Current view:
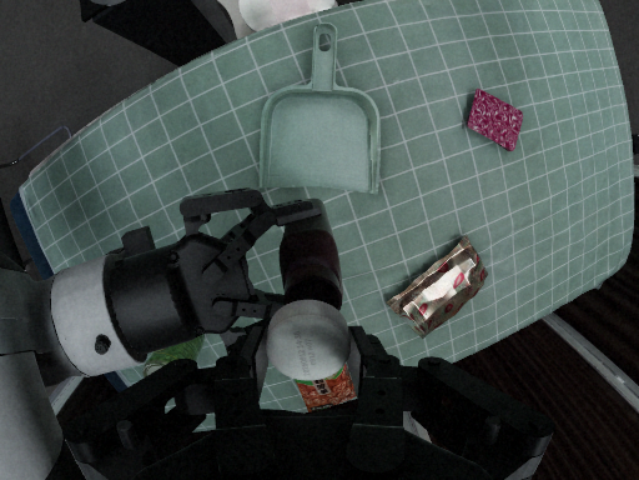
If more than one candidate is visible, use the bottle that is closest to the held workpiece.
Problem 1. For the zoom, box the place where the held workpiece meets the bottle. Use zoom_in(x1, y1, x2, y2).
zoom_in(220, 230, 390, 400)
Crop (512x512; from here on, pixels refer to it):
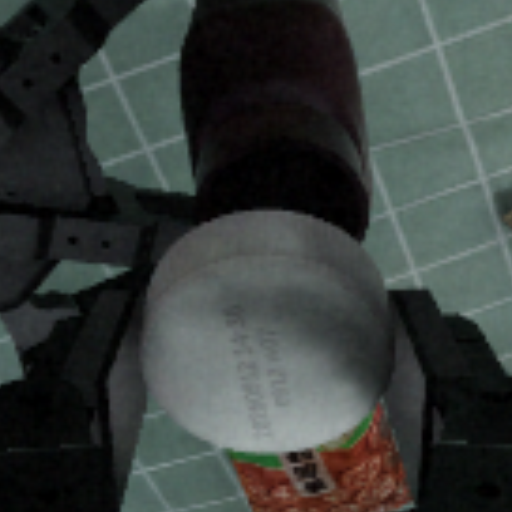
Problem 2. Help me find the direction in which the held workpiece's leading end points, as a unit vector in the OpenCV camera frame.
[-0.03, -0.33, 0.94]
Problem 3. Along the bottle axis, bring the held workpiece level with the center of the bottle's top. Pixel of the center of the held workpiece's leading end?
(264,232)
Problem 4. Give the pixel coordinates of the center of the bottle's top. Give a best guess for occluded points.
(281,217)
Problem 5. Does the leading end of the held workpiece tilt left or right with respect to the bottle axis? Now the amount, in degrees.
right, 1.3 deg
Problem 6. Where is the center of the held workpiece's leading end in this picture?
(267,310)
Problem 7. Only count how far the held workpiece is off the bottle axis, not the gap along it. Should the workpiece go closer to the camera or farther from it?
Closer
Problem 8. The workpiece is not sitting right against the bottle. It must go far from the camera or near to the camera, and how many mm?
Near to the camera, by 3.2 mm.
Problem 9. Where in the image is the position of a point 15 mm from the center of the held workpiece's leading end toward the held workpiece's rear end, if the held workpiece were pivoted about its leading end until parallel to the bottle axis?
(269,365)
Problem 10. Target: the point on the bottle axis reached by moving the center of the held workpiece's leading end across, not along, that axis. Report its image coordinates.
(286,295)
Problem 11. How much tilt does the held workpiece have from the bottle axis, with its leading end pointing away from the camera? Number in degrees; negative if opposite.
-0.7
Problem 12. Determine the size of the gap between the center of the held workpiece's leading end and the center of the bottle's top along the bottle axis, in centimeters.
2.66 cm
